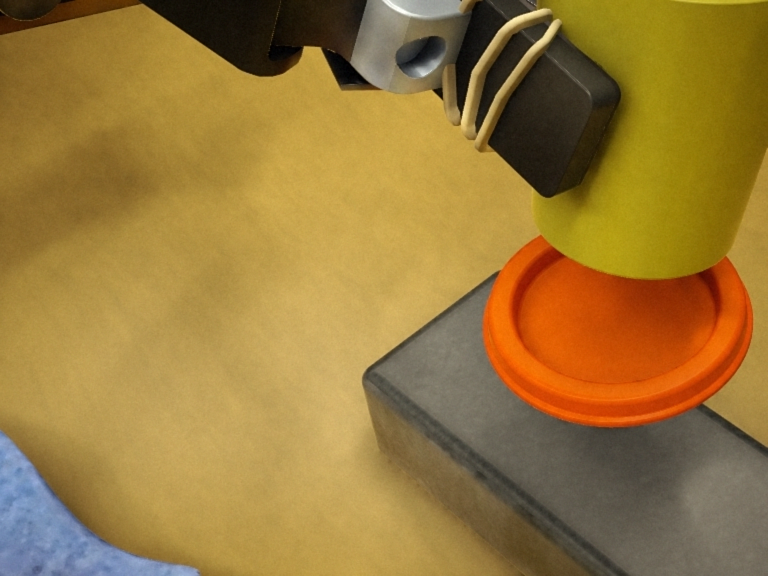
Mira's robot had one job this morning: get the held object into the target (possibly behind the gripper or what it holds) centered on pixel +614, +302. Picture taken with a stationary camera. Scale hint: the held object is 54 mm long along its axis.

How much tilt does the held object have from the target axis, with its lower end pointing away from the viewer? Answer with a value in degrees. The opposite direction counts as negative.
-10
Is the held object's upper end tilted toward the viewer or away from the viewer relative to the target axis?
away
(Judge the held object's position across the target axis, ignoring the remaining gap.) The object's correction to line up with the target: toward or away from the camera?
Away
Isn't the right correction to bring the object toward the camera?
No
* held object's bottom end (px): (632, 220)
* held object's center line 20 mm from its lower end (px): (650, 123)
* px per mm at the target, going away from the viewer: 3.8
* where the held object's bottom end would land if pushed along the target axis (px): (636, 318)
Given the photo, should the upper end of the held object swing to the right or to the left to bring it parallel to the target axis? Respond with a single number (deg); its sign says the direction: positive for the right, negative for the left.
-11
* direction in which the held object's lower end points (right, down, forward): [-0.05, 0.79, 0.61]
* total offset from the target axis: 6.0 mm
